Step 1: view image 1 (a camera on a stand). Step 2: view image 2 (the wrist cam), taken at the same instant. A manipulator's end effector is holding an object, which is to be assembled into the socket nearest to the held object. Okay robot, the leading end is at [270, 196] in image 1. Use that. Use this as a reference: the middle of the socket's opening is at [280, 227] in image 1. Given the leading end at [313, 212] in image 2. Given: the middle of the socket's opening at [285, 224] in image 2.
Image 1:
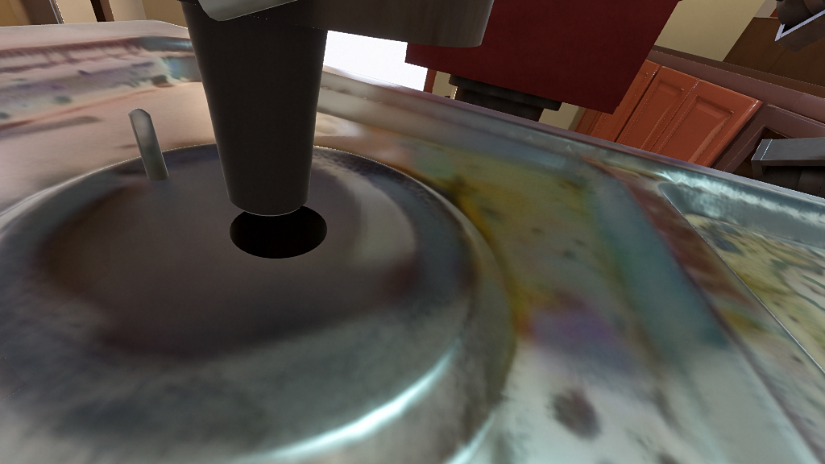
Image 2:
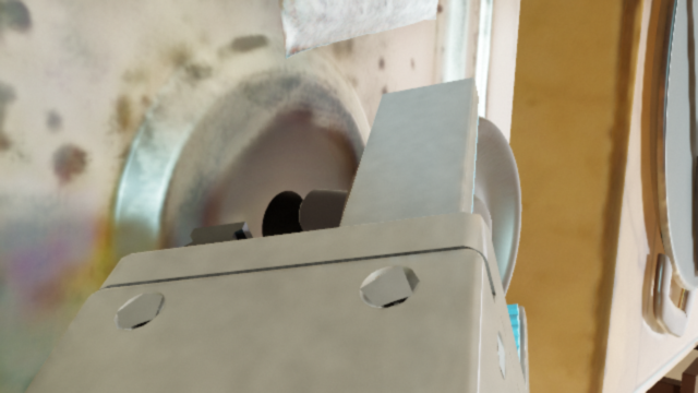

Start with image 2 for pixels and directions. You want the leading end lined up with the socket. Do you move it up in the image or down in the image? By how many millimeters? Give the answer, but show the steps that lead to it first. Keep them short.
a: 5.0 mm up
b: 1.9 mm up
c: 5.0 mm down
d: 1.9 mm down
Leading end at [313, 212], socket at [285, 224]
Gap along the axis ≈ 12.0 mm
Pushed straight in, it lands at [284, 208]
Its miss has a component of 15.9 px up in the image
Scale that way ≈ 3.21 px/mm
Offset = 15.9 / 3.21 = 5.0 mm
=> c

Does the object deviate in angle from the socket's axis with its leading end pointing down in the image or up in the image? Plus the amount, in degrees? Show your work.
Leading end at [313, 212]
10 mm back along its center line: [339, 217]
If it were straight, that would be at [339, 216]
The difference has a component of 0.5 px down in the image
At about 3.43 px/mm, that's 0.5 / 3.43 = 0.1 mm
Its tail end leans asin(0.1 / 10) = 1° that way, so its leading end points up in the image
=> Up, 1°

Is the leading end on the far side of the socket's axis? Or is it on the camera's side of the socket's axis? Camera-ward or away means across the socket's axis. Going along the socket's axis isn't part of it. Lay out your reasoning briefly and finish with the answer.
Image 2: leading end at [313, 212], socket at [285, 224]
Image 1: leading end at [270, 196], socket at [280, 227]
Let g be the gap along the axis, d the offset away from image 2's camera, and s the offset downward in image 2
s ≈ -5.0 mm
In image 2 it looks 7.6 mm out along the axis: 0.75 g + 0.66 d + 0.01 s = 7.6
In image 1 it looks -1.7 mm across the axis (right is positive): -0.75 d + 0.66 s = -1.7
Solving: g = 12.1 mm, d = -2.1 mm
=> Camera's side
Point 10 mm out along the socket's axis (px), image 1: [278, 191]
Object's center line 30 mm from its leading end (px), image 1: [261, 24]
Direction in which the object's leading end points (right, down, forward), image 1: [-0.21, 0.78, 0.58]
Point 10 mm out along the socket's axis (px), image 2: [310, 228]
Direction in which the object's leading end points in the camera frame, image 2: [-0.79, -0.12, 0.60]
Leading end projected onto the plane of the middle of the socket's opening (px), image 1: [273, 242]
